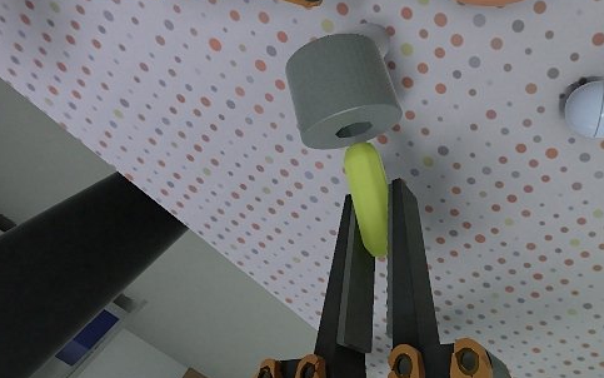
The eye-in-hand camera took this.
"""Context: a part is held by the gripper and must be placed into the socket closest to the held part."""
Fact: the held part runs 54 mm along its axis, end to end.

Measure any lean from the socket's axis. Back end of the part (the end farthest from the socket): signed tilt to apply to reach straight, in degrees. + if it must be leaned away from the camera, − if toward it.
-3°
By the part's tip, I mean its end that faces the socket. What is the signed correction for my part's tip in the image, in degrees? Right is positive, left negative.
-2°
